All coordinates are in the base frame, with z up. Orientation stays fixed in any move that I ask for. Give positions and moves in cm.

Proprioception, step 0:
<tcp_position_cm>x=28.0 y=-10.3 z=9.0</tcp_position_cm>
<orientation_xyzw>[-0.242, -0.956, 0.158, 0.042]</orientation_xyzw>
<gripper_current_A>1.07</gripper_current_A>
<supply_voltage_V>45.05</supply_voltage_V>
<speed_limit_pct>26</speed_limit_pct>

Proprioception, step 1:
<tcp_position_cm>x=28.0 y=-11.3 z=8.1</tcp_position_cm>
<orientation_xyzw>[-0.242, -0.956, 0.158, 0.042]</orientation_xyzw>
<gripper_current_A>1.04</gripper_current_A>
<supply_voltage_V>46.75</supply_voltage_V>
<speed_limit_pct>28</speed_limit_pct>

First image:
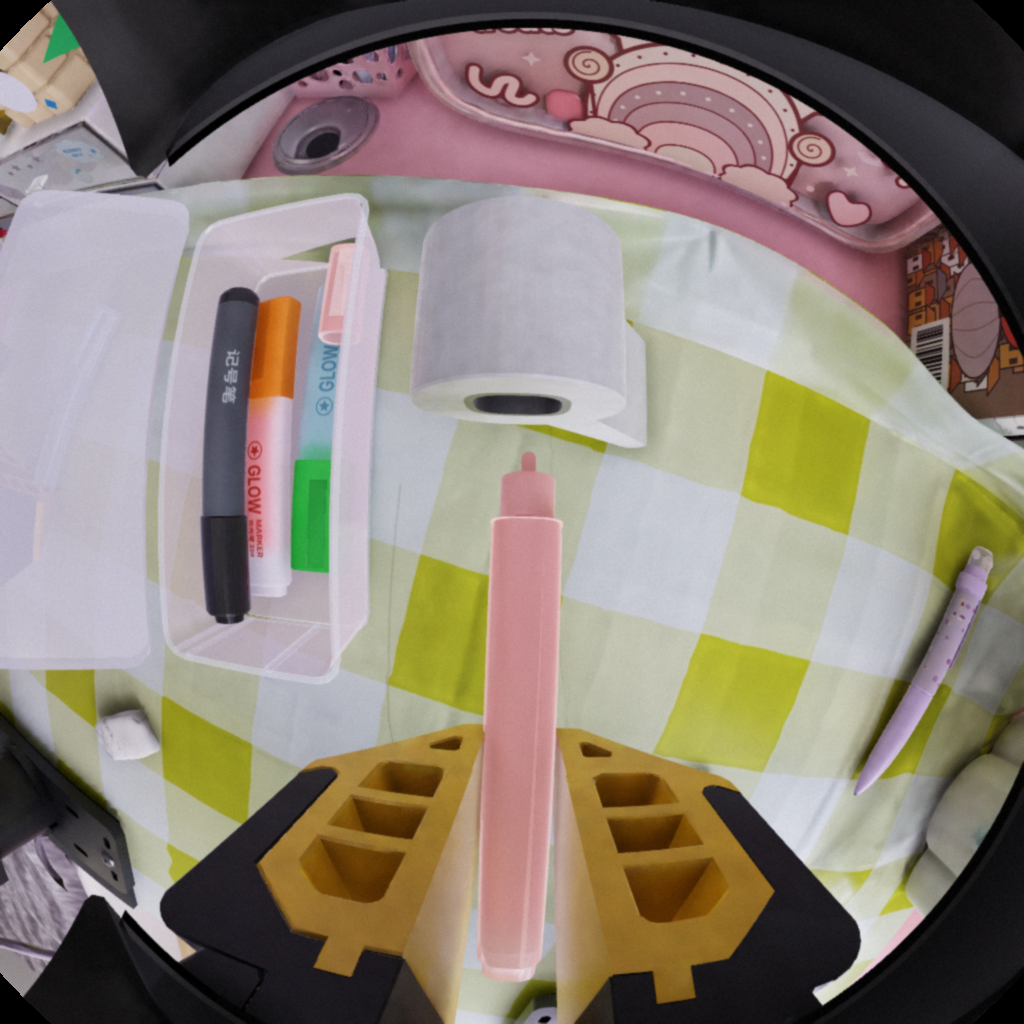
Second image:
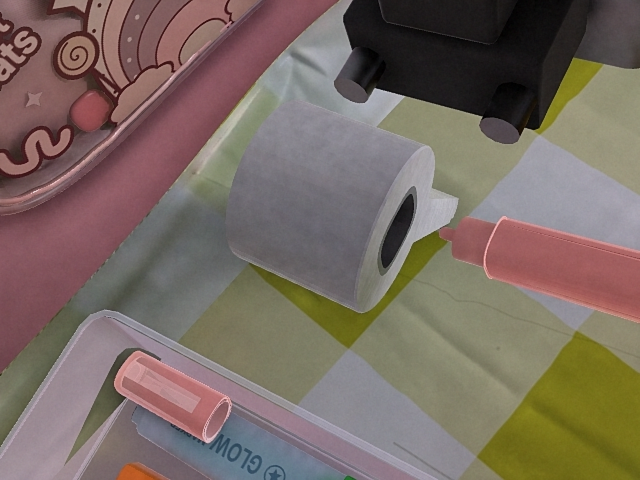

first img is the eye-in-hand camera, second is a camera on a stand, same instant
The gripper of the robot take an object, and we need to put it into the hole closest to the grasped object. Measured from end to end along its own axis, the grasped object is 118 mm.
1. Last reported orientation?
[-0.242, -0.956, 0.158, 0.042]

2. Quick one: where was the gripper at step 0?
x=28.0 y=-10.3 z=9.0

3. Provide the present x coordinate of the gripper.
28.0 cm
